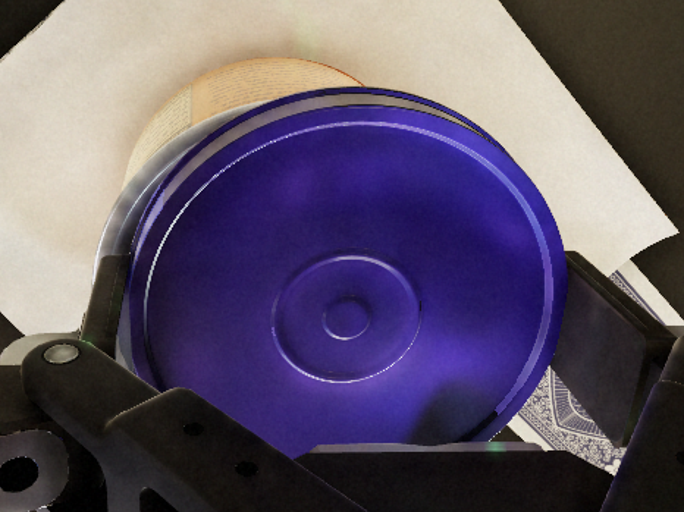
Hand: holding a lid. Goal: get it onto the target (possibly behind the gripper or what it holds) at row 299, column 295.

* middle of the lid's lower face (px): (337,293)
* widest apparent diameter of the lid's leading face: 424 px
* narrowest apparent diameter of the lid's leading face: 373 px
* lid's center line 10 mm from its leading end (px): (346,317)
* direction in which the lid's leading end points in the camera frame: [-0.03, -0.36, 0.93]
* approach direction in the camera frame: [-0.02, -0.36, 0.93]
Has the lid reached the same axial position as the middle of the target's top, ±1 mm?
no
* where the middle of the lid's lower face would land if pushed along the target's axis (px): (334,286)
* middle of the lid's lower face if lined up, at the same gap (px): (297,307)
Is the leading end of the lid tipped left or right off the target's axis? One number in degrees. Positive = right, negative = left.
0
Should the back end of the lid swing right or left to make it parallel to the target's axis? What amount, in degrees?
0°
